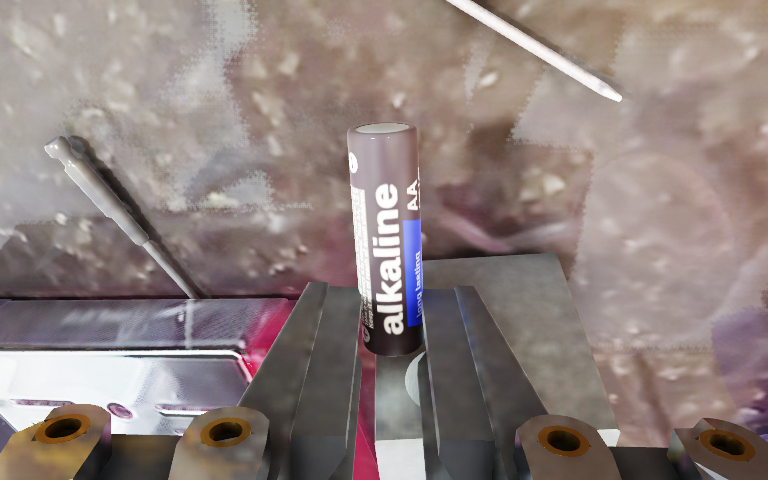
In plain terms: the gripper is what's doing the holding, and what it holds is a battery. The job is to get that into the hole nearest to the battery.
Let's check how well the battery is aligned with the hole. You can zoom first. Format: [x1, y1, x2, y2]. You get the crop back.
[180, 80, 580, 480]
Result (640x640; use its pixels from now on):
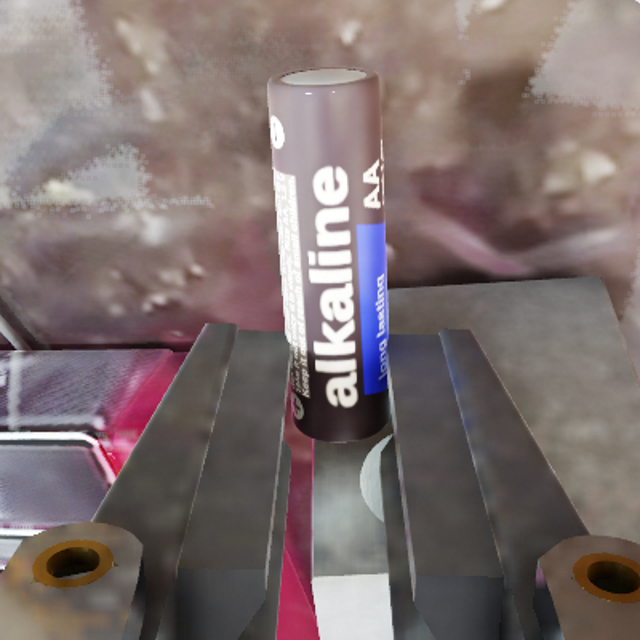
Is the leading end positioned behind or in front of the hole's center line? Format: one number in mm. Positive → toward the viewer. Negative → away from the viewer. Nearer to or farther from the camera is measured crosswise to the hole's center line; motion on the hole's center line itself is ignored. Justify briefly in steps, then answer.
Leading end at (342, 425), hole at (427, 478)
Gap along the axis ≈ 9.1 mm
Pushed straight in, it lands at (346, 466)
Its miss has a component of 15.7 px away from the viewer
Scale that way ≈ 5.5 px/mm
Offset = 15.7 / 5.5 = 2.9 mm
Final answer: -2.9
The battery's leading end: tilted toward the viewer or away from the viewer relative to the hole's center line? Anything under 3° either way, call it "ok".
Toward
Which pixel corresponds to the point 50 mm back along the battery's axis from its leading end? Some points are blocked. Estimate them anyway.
(323, 76)
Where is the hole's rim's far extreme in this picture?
(422, 426)
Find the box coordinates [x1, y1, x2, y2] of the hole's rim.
[360, 427, 495, 536]
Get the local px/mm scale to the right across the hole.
6.9
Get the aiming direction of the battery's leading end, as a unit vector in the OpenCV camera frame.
[0.05, 0.93, 0.36]
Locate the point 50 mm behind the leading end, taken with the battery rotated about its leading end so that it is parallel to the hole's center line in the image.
(314, 126)
